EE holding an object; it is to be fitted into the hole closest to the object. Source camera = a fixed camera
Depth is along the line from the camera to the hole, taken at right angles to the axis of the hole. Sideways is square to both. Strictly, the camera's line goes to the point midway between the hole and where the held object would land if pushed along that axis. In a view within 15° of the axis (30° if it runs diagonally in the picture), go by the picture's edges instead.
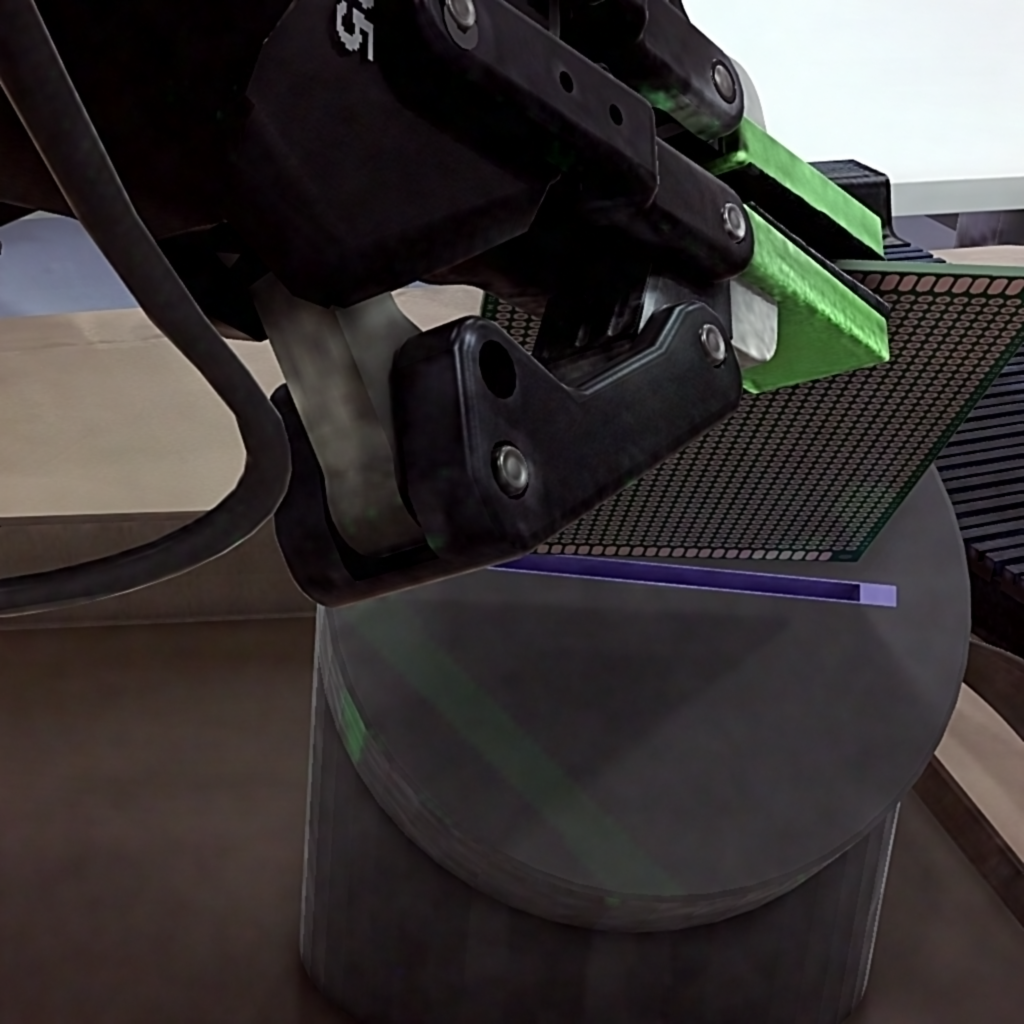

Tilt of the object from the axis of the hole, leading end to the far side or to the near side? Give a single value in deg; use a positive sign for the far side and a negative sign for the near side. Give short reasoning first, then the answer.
If it were straight, the object would be seen about 22° from end-on
It's seen about 21° from end-on
Its rear end leans 22 - 21 = 1° to the near side, so its leading end points to the far side
So: 1
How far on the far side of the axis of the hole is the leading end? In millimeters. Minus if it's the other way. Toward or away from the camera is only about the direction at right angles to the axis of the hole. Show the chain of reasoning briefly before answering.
Leading end at [648, 553], hole at [653, 573]
Gap along the axis ≈ 11.7 mm
Pushed straight in, it lands at [637, 573]
Its miss has a component of 7.9 px to the near side
Scale that way ≈ 4.81 px/mm
Offset = 7.9 / 4.81 = 1.6 mm
So: -1.6
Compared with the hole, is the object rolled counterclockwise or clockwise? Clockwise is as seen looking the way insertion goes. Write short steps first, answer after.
Across its leading end, its midline runs from [436, 548] to [856, 558]
Matched to the hole, that would run from [436, 535] to [857, 571]
So it's rolled about 4° counterclockwise
So: Counterclockwise
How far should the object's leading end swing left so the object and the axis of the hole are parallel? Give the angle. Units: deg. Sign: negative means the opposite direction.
1
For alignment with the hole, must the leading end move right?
Yes
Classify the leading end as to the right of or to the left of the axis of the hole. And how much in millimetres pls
Left, 2.6 mm
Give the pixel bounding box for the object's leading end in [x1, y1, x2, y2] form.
[436, 544, 857, 562]
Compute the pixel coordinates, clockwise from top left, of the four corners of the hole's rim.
[442, 544], [860, 584], [860, 601], [441, 562]
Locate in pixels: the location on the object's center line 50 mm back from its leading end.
[694, 454]
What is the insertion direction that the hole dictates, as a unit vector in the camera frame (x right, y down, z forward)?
[-0.12, 0.35, 0.93]
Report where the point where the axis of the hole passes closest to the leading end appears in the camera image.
[664, 553]
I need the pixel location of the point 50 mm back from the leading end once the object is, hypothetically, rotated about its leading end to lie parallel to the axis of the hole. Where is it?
[703, 453]
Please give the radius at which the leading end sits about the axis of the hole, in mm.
3.1 mm
